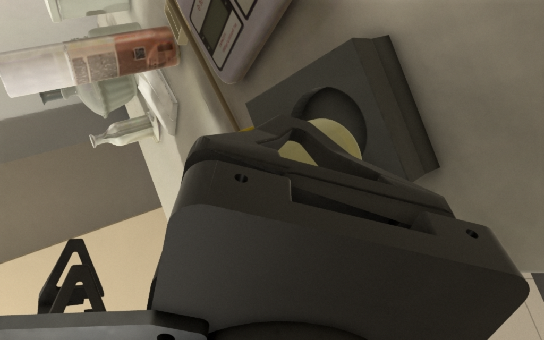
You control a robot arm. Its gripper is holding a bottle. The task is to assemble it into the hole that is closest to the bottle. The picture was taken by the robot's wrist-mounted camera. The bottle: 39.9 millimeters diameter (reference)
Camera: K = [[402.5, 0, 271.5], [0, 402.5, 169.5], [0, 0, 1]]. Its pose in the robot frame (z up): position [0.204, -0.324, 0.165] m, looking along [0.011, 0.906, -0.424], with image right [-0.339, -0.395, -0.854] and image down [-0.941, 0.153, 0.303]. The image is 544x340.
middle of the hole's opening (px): (325, 132)
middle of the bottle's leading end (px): (327, 159)
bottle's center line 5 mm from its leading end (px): (321, 161)
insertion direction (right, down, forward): [0.63, -0.22, 0.75]
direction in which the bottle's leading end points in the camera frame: [0.67, -0.23, 0.70]
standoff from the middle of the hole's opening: 6.0 mm
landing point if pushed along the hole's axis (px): (333, 156)
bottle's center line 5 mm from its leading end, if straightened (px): (321, 161)
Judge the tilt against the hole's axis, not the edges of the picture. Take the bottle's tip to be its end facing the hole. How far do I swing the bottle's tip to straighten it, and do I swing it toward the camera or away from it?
4°, away from the camera
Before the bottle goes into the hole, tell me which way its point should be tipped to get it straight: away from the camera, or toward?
Away
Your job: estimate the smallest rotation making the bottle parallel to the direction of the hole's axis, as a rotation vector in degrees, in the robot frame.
[4, 0, 0]
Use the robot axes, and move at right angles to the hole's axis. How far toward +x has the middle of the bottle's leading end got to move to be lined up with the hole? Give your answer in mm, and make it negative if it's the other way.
+12.6
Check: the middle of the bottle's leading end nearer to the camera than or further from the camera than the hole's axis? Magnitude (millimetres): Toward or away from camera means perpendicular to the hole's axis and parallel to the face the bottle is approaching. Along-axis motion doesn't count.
nearer, 0.3 mm
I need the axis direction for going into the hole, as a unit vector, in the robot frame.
[0.00, 0.40, -0.92]
